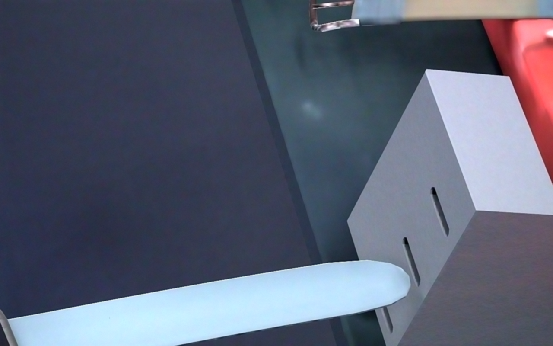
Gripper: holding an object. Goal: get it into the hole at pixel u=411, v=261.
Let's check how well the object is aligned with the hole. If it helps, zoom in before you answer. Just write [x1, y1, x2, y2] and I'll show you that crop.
[200, 66, 480, 346]
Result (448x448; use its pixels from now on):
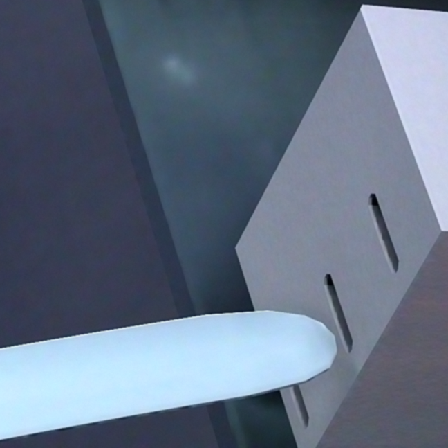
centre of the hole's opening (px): (337,313)
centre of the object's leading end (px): (332,339)
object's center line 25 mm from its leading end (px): (221,358)
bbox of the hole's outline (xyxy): [324, 273, 352, 353]
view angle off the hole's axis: 64°
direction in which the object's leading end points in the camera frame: [0.89, -0.12, 0.45]
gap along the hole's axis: 5.5 mm
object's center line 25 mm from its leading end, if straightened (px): (216,333)
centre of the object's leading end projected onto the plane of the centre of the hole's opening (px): (357,340)
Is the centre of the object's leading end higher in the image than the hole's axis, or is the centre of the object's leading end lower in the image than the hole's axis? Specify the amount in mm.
5.2 mm lower
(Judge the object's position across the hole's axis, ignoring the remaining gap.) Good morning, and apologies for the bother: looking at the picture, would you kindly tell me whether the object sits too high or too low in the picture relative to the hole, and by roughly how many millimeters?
Too low, by 5.2 mm
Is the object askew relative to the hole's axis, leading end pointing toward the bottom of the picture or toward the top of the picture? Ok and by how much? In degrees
11° up
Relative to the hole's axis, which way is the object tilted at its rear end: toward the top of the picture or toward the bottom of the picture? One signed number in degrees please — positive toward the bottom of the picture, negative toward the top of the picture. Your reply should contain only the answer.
+11
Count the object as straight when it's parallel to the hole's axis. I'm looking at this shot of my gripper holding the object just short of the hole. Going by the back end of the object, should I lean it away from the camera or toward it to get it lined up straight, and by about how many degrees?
Away from the camera, 4°
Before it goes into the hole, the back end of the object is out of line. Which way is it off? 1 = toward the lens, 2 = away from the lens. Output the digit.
1
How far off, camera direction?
9.2 mm too close to the camera.
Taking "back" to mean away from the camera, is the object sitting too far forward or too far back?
too far forward
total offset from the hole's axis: 10.6 mm
